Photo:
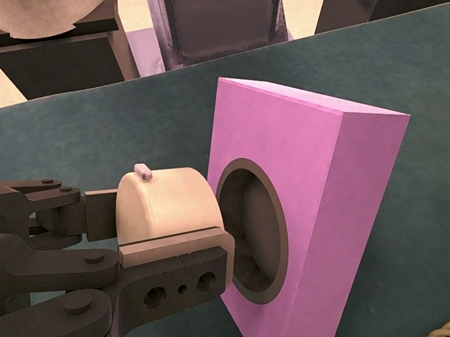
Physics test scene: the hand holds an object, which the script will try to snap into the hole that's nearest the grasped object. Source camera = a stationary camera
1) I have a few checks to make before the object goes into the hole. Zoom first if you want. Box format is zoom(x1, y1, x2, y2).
zoom(110, 97, 350, 337)
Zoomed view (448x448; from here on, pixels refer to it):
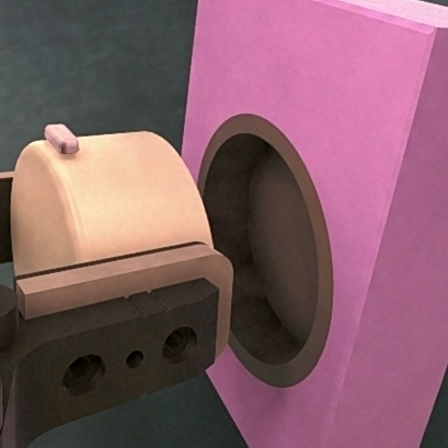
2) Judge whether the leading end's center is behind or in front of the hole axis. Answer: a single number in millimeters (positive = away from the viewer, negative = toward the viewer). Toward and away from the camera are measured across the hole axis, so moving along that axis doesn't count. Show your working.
Leading end at [154, 245], hole at [249, 245]
Gap along the axis ≈ 26.2 mm
Pushed straight in, it lands at [251, 231]
Its miss has a component of 3.8 px toward the viewer
Scale that way ≈ 1.85 px/mm
Offset = 3.8 / 1.85 = 2.1 mm
=> -2.1
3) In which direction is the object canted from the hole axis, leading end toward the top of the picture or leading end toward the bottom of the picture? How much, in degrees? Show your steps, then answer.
Leading end at [154, 245]
20 mm back along its center line: [71, 263]
If it were straight, that would be at [68, 258]
The difference has a component of 5.7 px toward the bottom of the picture
At about 4.65 px/mm, that's 5.7 / 4.65 = 1.2 mm
Its back end leans asin(1.2 / 20) = 3° that way, so its leading end points toward the top of the picture
=> 3 degrees up
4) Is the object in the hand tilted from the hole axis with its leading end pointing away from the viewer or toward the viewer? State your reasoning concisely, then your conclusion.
If it were straight, the object would be seen about 71° from end-on
It's seen about 65° from end-on
Its back end leans 71 - 65 = 6° toward the viewer, so its leading end points away from the viewer
=> away
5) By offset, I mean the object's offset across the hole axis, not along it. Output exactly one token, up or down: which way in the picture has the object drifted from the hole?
up
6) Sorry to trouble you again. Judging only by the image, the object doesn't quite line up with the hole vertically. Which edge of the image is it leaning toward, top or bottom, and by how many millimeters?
Top, 3.5 mm
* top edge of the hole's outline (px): [232, 136]
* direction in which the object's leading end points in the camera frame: [0.84, -0.08, 0.54]
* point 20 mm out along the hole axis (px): [177, 257]
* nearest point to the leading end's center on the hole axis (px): [153, 260]
